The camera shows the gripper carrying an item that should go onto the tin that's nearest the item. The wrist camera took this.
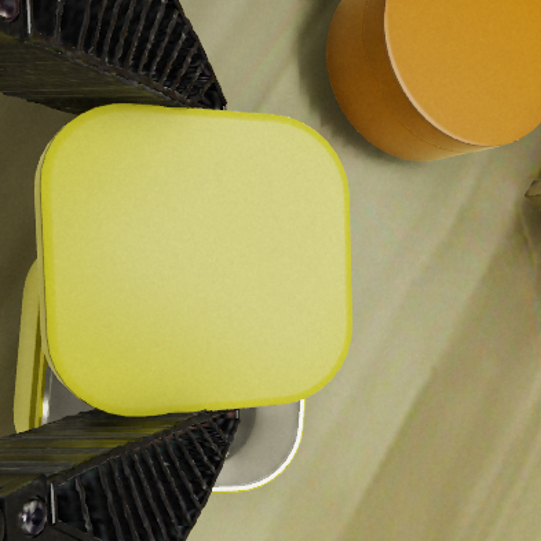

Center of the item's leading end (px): [196, 261]
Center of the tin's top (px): [186, 364]
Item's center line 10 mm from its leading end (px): [209, 261]
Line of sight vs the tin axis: 15.6 degrees

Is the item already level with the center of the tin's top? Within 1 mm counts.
No
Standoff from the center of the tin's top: 13 mm
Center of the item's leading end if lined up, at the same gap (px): [205, 368]
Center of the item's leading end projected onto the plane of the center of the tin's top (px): [178, 263]

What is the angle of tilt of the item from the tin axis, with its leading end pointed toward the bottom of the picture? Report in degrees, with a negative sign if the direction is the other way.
-1.1

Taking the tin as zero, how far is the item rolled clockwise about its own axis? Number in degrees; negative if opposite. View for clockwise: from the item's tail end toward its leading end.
-6.3

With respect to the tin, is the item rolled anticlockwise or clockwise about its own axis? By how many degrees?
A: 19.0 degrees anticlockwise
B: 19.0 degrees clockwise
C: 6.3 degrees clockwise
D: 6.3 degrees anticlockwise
D

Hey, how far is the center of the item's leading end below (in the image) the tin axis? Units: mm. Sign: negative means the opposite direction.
-21

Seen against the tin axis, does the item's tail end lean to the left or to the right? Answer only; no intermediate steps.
Left

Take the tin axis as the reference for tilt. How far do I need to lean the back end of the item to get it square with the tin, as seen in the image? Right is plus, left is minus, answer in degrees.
3.2°

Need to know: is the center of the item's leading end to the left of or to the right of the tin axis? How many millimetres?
Left, 1 mm
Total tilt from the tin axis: 3.4 degrees
